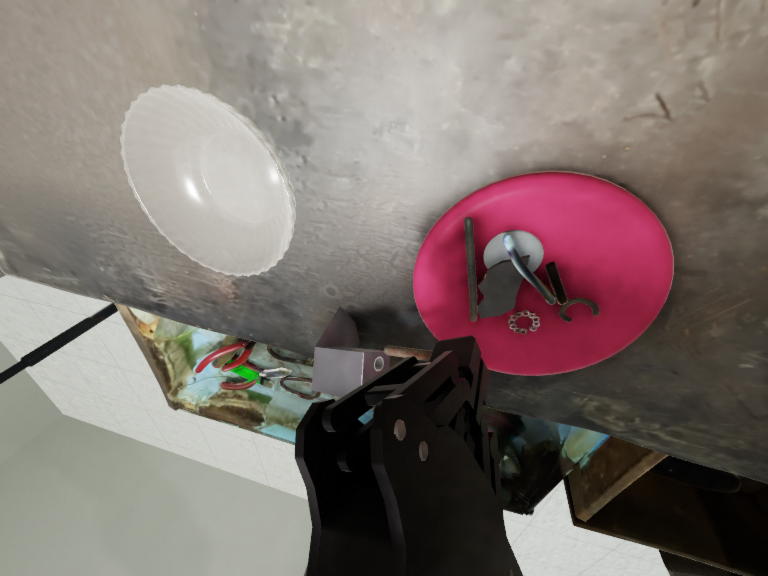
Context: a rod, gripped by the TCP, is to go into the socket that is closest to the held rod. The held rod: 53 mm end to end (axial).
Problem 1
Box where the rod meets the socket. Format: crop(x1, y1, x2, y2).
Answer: crop(340, 280, 440, 380)
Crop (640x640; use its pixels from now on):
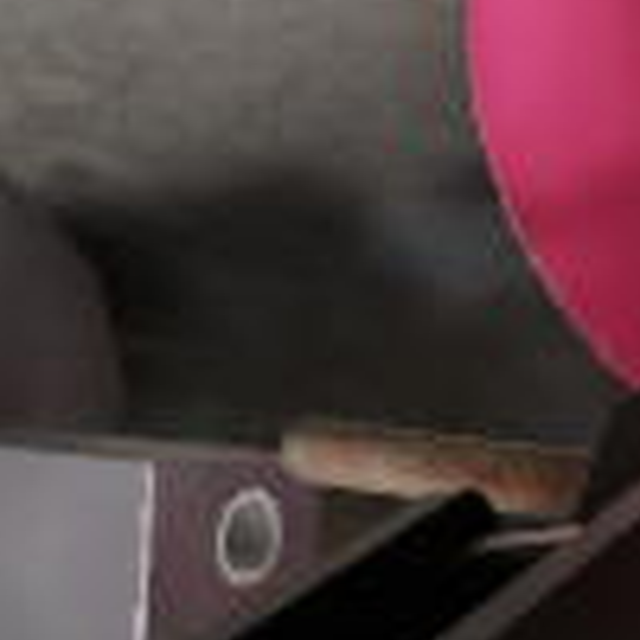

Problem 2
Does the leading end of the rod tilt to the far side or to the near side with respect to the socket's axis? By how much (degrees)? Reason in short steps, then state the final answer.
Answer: Leading end at (289, 447)
20 mm back along its center line: (473, 470)
If it were straight, that would be at (495, 468)
The difference has a component of 19.3 px to the near side
At about 6.87 px/mm, that's 19.3 / 6.87 = 2.8 mm
Its tail end leans asin(2.8 / 20) = 8° that way, so its leading end points to the far side
Final answer: Far side, 8°

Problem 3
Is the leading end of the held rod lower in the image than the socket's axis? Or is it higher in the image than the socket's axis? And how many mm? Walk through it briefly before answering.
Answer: Leading end at (289, 447), socket at (249, 537)
Gap along the axis ≈ 4.8 mm
Pushed straight in, it lands at (244, 442)
Its miss has a component of 93.7 px toward the top of the picture
Scale that way ≈ 12.09 px/mm
Offset = 93.7 / 12.09 = 7.8 mm
Final answer: Higher, 7.8 mm
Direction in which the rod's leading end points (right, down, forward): [-0.70, 0.05, 0.71]
